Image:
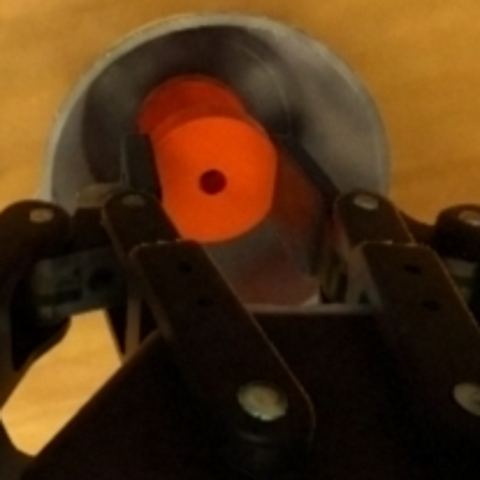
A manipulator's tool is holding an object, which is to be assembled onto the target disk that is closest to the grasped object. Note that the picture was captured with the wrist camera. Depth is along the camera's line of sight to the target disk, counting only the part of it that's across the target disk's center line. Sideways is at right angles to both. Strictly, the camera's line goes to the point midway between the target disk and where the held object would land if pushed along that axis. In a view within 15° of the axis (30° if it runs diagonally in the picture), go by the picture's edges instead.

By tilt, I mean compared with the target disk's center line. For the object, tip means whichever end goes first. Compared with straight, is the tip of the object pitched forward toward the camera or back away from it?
The tip is pitched forward toward the camera.
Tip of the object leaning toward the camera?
Yes
